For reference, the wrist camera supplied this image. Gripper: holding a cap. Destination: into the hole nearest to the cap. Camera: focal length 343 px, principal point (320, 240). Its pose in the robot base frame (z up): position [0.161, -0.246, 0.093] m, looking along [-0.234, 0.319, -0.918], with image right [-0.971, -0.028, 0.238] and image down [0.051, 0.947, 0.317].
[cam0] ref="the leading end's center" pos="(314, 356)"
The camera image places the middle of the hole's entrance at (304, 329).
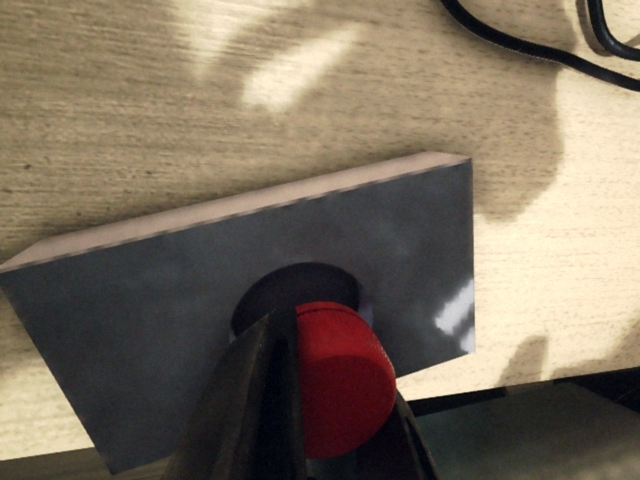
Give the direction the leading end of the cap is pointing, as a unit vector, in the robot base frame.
[0.00, 0.00, -1.00]

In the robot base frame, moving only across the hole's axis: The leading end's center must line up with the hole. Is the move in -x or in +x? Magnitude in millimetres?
1.9 mm +x

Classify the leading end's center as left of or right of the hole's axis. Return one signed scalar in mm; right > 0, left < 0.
0.1

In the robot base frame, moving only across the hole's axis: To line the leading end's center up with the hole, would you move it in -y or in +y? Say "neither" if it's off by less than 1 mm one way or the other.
-y

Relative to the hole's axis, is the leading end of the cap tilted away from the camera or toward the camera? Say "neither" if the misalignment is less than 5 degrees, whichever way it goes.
neither

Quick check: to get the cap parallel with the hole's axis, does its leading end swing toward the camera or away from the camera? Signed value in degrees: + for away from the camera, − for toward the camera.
0

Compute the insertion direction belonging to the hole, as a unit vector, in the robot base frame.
[0.00, 0.00, -1.00]

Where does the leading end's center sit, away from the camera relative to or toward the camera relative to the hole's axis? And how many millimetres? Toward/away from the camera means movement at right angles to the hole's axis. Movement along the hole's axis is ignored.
6.1 mm away

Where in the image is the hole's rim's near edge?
(282, 267)

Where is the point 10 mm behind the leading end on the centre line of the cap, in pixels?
(324, 385)

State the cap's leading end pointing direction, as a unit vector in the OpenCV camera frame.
[-0.24, -0.31, 0.92]

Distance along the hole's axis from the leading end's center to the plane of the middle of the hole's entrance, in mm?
3.5 mm

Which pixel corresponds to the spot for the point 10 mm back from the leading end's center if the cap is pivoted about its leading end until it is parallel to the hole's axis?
(324, 385)

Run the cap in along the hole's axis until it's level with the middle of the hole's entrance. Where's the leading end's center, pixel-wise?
(311, 348)
